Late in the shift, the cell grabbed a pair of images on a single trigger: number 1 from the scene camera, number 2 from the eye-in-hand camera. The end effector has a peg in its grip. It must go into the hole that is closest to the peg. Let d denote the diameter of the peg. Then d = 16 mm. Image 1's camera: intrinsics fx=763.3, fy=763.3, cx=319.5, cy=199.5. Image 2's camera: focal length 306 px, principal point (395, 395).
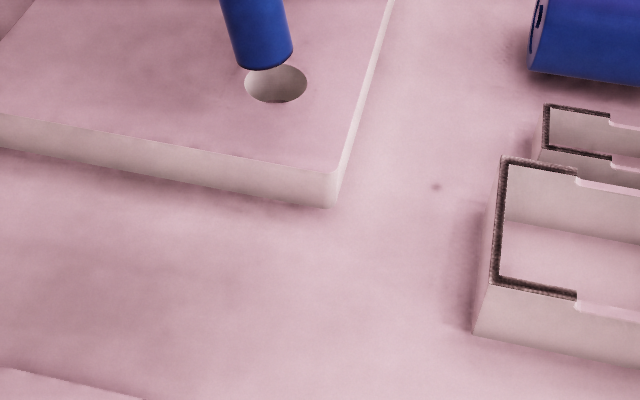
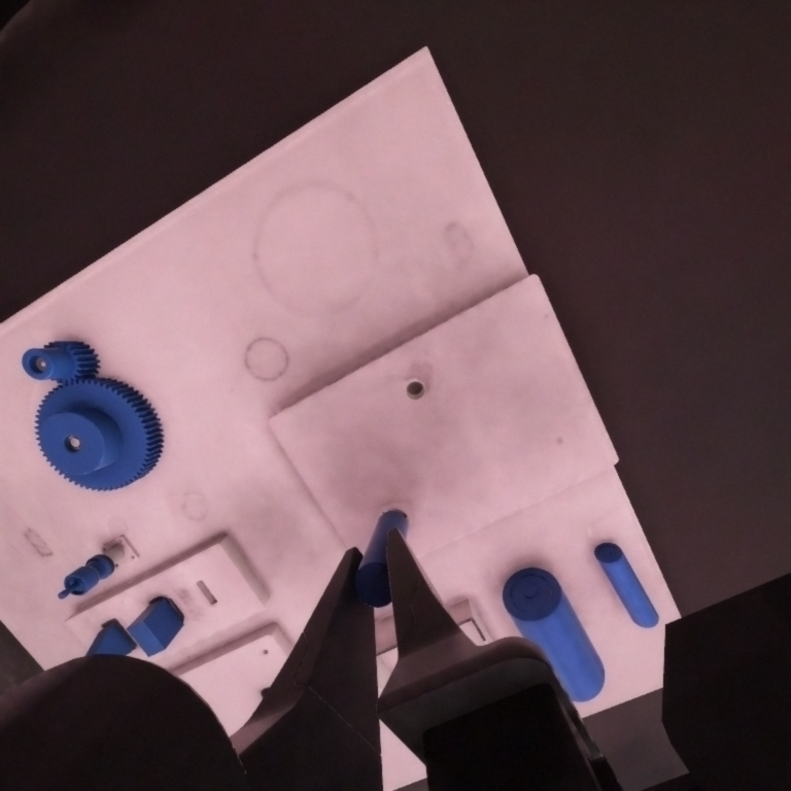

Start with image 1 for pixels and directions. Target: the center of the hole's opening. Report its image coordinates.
(275, 82)
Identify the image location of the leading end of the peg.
(264, 54)
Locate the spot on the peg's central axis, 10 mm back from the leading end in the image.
(256, 22)
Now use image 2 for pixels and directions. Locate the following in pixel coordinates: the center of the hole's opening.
(393, 523)
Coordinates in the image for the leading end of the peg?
(392, 525)
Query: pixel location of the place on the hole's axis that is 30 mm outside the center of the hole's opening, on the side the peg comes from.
(391, 563)
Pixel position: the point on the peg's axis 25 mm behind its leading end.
(386, 550)
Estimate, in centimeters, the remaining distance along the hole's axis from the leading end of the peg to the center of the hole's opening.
0.77 cm
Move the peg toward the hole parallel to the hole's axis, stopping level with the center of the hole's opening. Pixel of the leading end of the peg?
(393, 517)
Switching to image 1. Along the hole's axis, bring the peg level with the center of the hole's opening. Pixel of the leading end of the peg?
(265, 76)
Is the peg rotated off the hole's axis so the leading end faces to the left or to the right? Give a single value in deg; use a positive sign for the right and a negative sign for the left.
11.0
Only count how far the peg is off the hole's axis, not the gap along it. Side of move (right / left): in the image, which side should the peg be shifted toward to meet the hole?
Right
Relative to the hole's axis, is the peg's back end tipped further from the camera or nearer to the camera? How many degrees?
3.7° further
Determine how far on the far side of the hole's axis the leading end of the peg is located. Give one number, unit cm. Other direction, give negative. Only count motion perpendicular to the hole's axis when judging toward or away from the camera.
0.25
